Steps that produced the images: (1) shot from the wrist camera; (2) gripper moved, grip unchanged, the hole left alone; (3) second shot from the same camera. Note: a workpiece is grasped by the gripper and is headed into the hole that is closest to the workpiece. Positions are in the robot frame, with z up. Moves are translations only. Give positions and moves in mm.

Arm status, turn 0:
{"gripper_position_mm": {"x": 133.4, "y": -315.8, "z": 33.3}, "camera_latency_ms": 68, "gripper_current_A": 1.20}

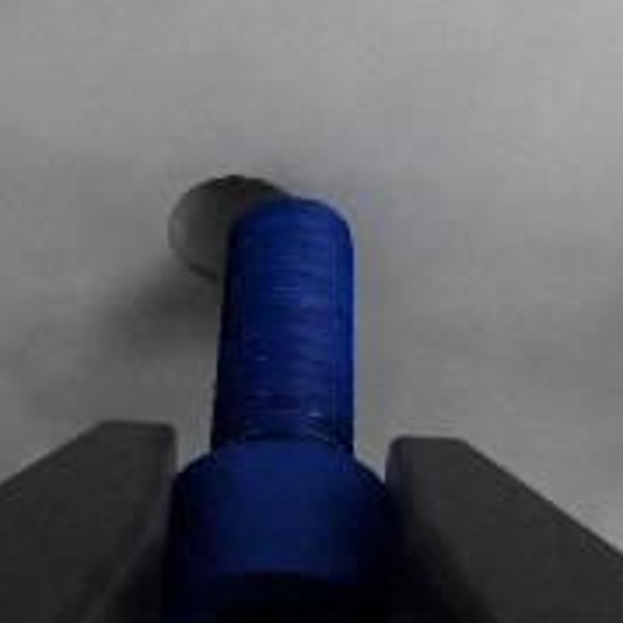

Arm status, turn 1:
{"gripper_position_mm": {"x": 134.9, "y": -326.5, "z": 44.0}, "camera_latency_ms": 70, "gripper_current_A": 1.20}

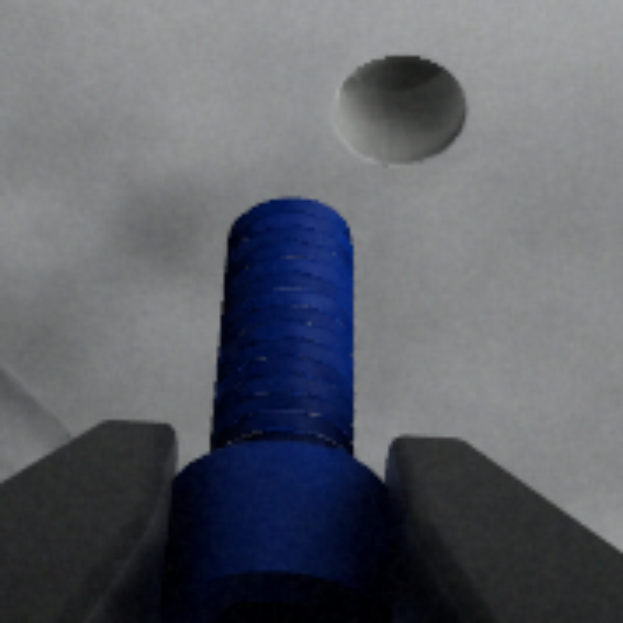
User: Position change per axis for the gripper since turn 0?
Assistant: {"x": 1.5, "y": -10.7, "z": 10.7}
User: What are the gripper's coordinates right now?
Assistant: {"x": 134.9, "y": -326.5, "z": 44.0}
